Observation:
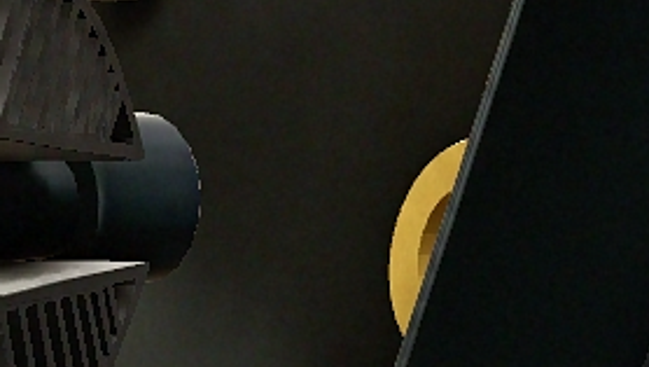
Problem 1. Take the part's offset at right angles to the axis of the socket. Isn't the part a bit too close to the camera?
Yes
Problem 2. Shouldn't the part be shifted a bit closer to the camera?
No
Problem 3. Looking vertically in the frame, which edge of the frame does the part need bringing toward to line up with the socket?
The bottom edge
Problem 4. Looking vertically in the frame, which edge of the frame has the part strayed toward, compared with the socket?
The top edge
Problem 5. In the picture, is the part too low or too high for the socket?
It's too high in the picture.
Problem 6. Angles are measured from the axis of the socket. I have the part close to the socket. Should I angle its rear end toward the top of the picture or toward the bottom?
Top
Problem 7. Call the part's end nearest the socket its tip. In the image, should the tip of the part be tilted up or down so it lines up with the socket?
down
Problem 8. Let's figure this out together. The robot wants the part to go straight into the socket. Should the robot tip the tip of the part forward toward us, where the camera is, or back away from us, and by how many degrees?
Forward toward us, 8 degrees.
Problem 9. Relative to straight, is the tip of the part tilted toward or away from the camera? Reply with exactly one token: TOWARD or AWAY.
AWAY
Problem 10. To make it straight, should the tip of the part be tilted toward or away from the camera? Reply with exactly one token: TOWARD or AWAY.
TOWARD
